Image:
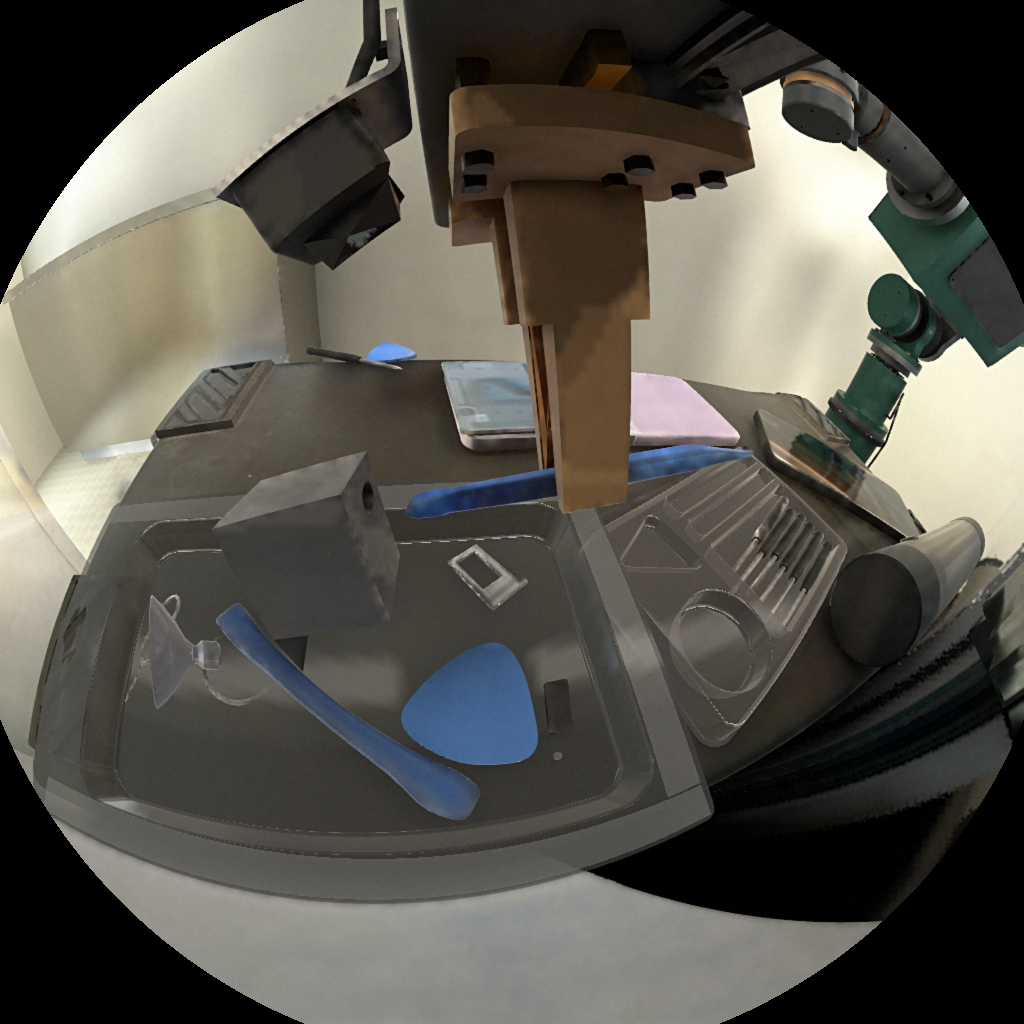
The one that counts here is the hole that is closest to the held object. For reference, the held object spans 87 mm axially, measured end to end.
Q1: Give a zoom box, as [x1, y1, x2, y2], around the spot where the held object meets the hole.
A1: [300, 400, 520, 620]
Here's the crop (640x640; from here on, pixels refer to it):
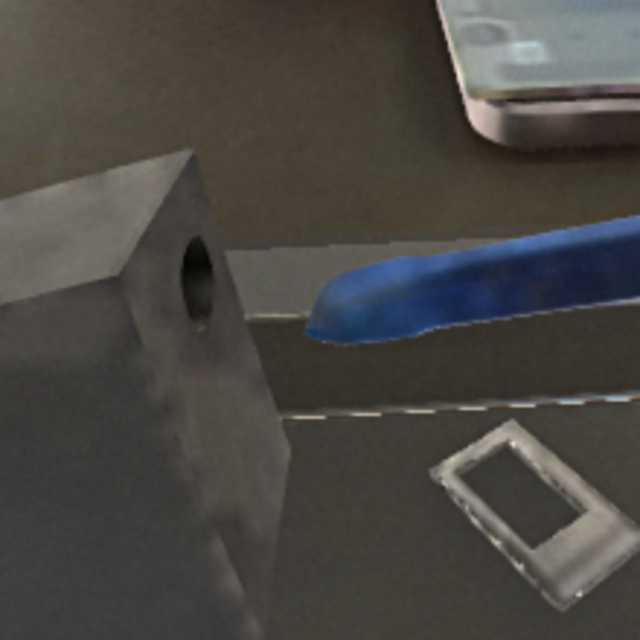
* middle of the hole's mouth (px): (198, 281)
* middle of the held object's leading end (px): (309, 313)
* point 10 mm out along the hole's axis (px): (330, 251)
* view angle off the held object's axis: 79 degrees
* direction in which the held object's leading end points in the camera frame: [-0.98, 0.19, -0.08]

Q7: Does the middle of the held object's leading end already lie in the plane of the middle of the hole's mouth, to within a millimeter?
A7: no
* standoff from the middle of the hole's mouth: 7 mm
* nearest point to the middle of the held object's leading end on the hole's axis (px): (290, 260)
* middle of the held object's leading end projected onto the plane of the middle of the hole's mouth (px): (219, 333)

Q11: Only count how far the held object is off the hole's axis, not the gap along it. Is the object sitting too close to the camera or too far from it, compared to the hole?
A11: Too far

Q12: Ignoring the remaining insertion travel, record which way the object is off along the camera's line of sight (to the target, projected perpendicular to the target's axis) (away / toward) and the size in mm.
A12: Away, 3 mm

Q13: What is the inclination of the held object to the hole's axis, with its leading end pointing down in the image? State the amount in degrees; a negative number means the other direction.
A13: -1
